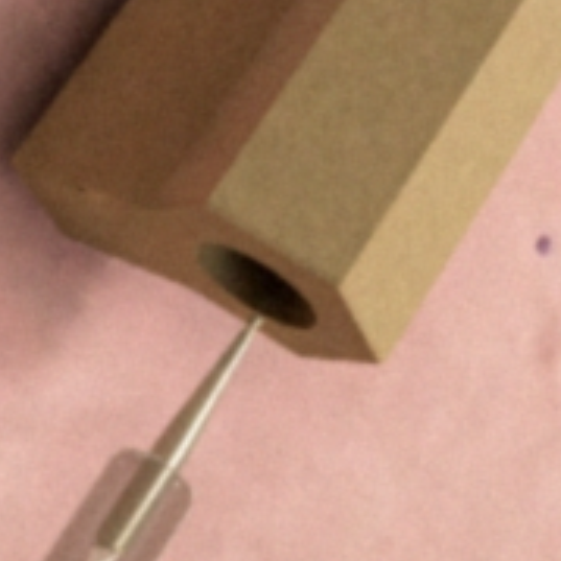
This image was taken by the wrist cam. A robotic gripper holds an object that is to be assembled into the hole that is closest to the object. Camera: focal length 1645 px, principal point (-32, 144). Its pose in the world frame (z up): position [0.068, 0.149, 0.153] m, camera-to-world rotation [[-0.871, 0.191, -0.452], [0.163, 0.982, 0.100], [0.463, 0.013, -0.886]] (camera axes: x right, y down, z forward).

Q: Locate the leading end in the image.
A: (259, 314)

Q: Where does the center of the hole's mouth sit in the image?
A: (255, 286)

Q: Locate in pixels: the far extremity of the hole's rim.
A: (244, 304)

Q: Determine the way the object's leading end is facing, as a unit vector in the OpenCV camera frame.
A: [0.57, -0.74, 0.36]

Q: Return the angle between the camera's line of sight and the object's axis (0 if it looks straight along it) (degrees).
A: 68

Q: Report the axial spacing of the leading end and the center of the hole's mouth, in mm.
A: 4.9

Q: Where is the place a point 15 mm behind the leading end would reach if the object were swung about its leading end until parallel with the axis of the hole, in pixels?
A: (166, 456)

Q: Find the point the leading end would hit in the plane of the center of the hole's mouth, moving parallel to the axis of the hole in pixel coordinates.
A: (288, 270)

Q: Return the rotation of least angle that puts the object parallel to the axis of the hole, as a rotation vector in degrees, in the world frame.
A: [-2, 3, 2]

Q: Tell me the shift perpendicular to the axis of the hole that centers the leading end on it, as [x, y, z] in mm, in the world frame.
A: [-2.3, 2.8, -8.3]

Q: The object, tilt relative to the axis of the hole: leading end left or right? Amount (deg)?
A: 0°

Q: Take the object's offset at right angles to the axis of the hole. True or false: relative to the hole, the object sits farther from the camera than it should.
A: False

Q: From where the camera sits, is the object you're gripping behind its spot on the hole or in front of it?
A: In front

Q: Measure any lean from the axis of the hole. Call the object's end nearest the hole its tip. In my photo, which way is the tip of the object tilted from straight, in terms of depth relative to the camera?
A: Away from the camera

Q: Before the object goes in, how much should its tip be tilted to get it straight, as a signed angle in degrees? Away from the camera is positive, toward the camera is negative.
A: -4°

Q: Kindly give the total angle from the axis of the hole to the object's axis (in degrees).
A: 4
